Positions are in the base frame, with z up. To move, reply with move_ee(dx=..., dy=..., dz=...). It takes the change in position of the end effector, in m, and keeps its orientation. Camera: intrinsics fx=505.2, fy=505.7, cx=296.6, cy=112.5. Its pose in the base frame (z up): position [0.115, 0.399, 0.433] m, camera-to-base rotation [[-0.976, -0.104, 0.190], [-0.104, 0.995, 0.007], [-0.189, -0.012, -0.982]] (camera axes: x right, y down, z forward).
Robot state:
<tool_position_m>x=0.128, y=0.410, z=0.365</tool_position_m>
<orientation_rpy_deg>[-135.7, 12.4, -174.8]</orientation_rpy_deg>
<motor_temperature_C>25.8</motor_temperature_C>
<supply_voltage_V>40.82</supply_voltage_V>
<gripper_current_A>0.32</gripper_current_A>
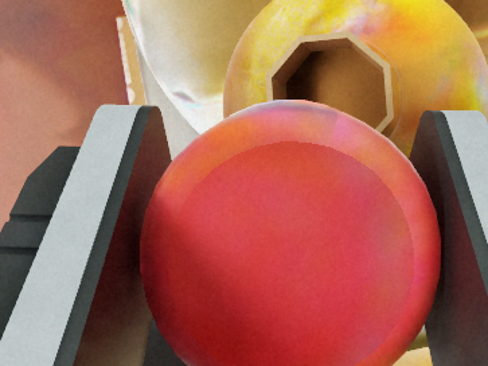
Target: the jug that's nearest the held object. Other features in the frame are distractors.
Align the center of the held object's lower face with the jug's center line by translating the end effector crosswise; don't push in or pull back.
move_ee(dx=0.001, dy=-0.020, dz=0.000)

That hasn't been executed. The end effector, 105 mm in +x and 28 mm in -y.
move_ee(dx=0.105, dy=-0.028, dz=0.000)
